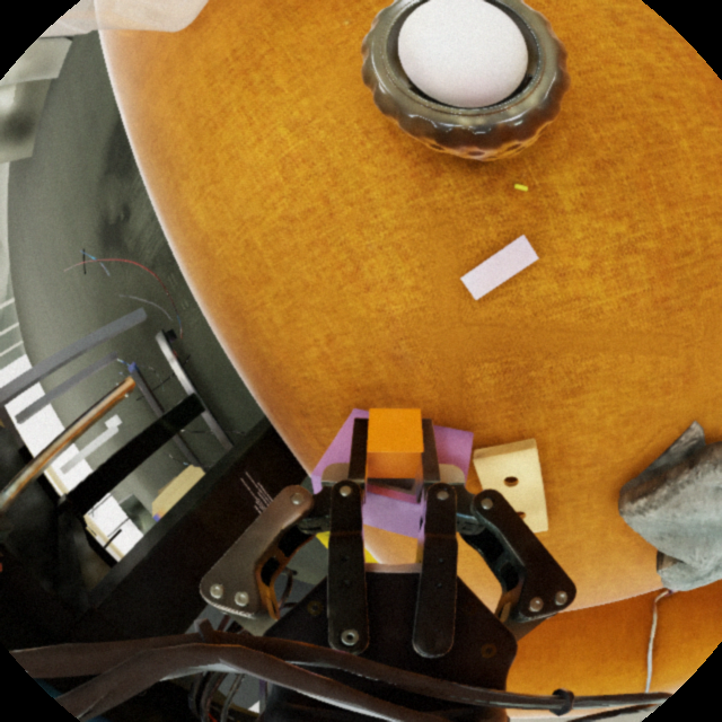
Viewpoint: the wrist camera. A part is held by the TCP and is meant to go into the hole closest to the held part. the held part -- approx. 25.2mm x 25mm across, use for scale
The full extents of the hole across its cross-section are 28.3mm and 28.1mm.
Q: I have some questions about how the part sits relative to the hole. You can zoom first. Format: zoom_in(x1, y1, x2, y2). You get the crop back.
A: zoom_in(330, 400, 450, 520)
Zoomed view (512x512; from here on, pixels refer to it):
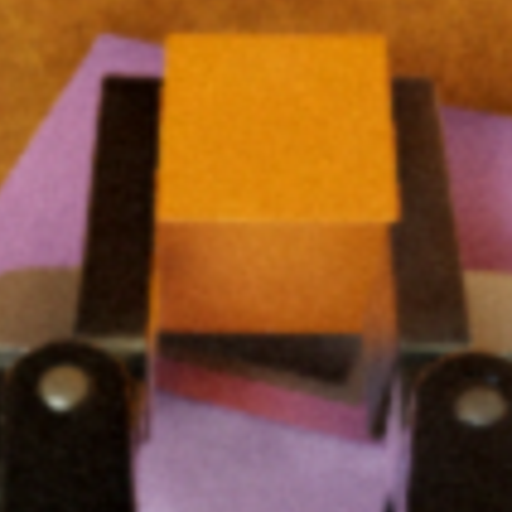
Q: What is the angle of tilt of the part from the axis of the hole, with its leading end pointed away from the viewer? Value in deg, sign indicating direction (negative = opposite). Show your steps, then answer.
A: If it were straight, the part would be seen about 43° from end-on
It's seen about 31° from end-on
Its tail end leans 43 - 31 = 12° toward the viewer, so its leading end points away from the viewer
=> +12
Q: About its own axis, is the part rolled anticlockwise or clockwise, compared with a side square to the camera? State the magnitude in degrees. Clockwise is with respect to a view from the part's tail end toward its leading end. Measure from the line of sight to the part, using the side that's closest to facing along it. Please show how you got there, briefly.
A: Across its leading end, its midline runs from (166, 241) to (370, 243)
Square to the camera, that would run from (166, 235) to (370, 249)
So it's rolled about 4° anticlockwise
=> anticlockwise, 4°
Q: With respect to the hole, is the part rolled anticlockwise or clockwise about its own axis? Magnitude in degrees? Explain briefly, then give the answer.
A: Across its leading end, its midline runs from (166, 241) to (370, 243)
Matched to the hole, that would run from (171, 216) to (366, 269)
So it's rolled about 17° anticlockwise
=> anticlockwise, 17°
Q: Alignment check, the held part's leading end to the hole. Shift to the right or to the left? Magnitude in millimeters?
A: left, 0.2 mm
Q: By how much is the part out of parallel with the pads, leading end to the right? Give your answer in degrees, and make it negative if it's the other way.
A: +1
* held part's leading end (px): (268, 243)
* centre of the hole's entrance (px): (264, 274)
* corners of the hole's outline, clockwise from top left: (195, 175), (399, 222), (345, 387), (118, 327)
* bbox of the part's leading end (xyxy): [161, 158, 374, 334]
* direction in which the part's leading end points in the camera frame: [0.04, 0.75, 0.66]
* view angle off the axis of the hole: 41°
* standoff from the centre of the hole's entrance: 5.4 mm
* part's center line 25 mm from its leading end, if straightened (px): (278, 90)
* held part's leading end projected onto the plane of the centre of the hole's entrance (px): (266, 272)
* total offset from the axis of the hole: 0.4 mm
